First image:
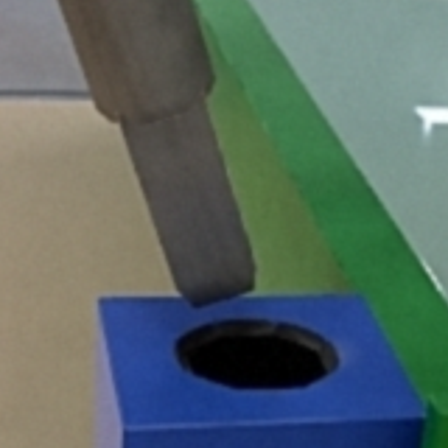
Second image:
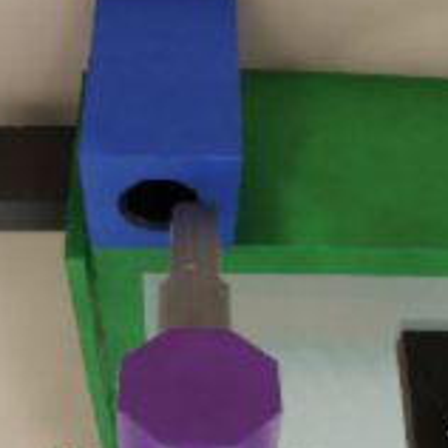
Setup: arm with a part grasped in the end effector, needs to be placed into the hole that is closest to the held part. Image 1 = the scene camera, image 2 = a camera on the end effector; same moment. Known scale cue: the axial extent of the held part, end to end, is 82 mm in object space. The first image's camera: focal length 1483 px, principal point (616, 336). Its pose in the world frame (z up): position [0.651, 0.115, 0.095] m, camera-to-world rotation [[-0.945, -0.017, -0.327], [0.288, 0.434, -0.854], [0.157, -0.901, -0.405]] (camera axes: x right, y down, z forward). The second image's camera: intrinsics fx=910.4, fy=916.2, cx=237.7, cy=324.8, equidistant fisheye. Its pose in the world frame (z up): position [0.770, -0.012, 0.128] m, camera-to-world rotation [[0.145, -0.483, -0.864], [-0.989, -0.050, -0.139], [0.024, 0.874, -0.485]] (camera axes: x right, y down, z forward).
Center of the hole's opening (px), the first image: (257, 353)
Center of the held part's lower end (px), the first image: (220, 288)
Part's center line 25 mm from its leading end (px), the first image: (143, 55)
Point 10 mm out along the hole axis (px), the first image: (264, 260)
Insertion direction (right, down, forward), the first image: [-0.16, 0.90, 0.40]
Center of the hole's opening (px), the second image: (160, 206)
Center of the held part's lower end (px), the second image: (195, 215)
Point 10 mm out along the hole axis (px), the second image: (159, 251)
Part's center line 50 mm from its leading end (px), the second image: (193, 430)
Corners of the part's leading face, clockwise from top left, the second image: (175, 199), (215, 199), (214, 232), (175, 231)
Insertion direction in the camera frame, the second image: [-0.02, -0.87, 0.48]
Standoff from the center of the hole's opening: 0.004 m
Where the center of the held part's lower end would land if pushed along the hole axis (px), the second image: (195, 196)
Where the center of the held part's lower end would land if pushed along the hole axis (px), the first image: (218, 326)
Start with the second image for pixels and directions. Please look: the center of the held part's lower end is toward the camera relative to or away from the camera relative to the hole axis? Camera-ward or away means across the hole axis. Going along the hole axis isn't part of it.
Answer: Toward
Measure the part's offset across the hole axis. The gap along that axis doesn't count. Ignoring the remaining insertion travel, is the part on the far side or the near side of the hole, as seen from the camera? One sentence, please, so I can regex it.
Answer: It is on the near side.
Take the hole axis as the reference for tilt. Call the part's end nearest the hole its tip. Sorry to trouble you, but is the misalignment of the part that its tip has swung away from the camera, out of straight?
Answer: Yes
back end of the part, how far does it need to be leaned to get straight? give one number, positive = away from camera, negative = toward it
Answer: +19°
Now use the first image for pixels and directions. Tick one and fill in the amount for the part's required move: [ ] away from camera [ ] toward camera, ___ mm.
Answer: Toward camera, 6 mm
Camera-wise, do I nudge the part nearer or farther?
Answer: nearer
